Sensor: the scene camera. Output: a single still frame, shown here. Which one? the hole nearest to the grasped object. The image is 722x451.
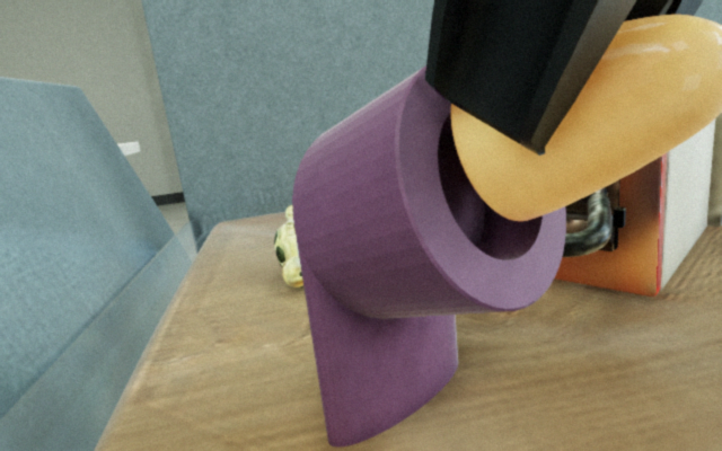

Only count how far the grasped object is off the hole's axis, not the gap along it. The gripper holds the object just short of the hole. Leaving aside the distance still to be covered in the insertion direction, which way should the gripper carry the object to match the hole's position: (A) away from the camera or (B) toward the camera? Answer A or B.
B

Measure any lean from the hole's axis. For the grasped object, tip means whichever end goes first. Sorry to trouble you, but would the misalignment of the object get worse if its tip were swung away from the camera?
No

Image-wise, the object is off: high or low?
High
